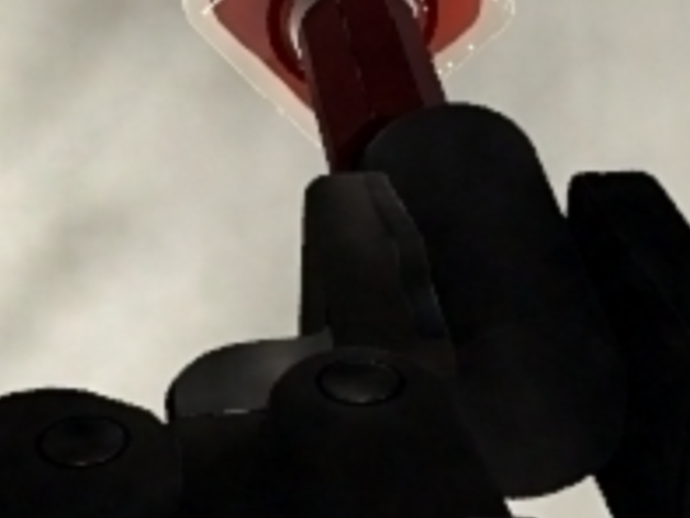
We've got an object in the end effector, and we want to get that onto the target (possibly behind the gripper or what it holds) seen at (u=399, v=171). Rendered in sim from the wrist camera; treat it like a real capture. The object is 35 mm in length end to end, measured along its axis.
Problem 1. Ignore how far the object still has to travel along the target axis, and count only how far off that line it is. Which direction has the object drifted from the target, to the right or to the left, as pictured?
It has drifted to the right.
